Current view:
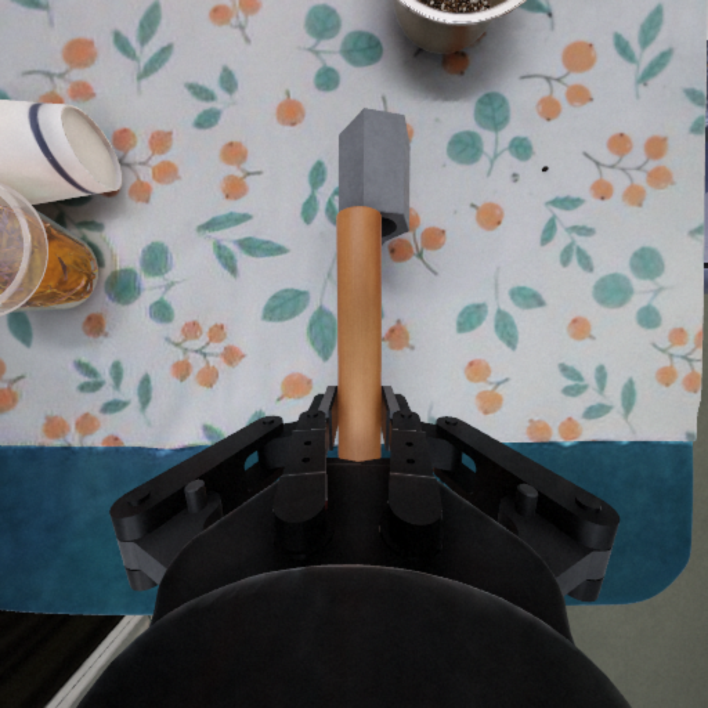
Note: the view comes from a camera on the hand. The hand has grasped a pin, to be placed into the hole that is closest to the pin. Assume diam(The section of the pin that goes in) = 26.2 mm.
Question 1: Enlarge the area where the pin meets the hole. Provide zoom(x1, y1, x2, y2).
zoom(240, 120, 510, 390)
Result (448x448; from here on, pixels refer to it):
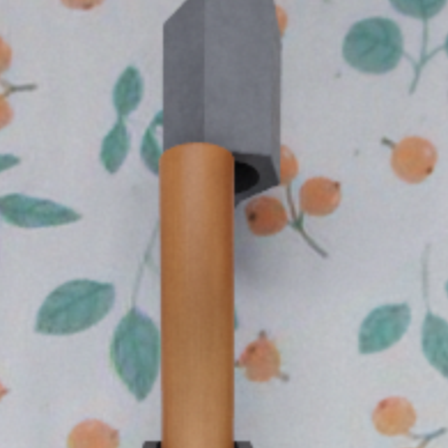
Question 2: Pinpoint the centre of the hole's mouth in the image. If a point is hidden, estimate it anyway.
(222, 179)
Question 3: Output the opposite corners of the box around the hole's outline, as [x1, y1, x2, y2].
[186, 160, 259, 195]
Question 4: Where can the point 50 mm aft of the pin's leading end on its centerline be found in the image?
(196, 309)
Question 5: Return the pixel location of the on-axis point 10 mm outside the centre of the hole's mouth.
(222, 206)
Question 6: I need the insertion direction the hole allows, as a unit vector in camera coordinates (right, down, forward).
[0.01, -1.00, -0.02]
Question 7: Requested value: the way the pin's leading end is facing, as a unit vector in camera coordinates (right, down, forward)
[-0.01, -0.99, -0.11]
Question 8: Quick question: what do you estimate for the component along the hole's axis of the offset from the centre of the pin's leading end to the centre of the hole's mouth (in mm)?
1.7 mm
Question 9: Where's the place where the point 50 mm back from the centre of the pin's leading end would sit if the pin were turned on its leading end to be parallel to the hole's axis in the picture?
(195, 308)
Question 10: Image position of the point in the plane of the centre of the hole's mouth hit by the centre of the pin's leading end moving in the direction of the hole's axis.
(196, 154)
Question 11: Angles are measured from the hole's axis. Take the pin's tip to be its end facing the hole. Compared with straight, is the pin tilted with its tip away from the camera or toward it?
It's tilted with its tip toward the camera.
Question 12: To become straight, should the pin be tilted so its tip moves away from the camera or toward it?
It should be tilted so its tip moves away from the camera.
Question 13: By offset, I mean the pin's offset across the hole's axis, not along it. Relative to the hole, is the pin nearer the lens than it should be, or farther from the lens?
Nearer
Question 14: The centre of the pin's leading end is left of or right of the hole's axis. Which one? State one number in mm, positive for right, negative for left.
-9.5
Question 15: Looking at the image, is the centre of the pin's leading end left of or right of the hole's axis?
Left
